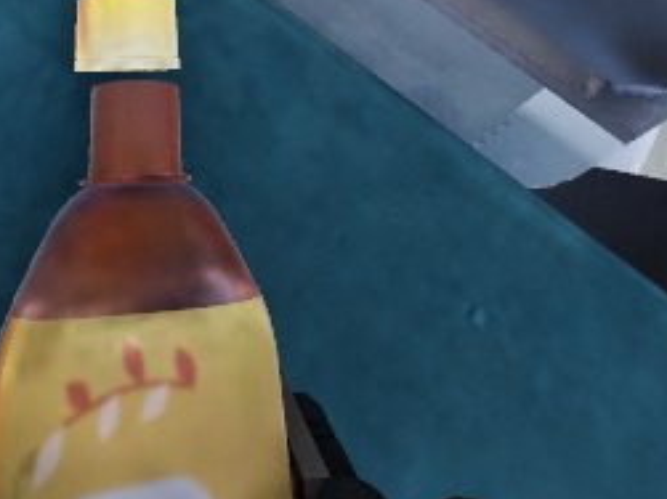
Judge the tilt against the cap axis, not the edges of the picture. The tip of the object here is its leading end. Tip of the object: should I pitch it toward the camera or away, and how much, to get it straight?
Toward, 11°
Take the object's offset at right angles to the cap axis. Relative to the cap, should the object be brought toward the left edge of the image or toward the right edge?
It should be brought toward the left edge.
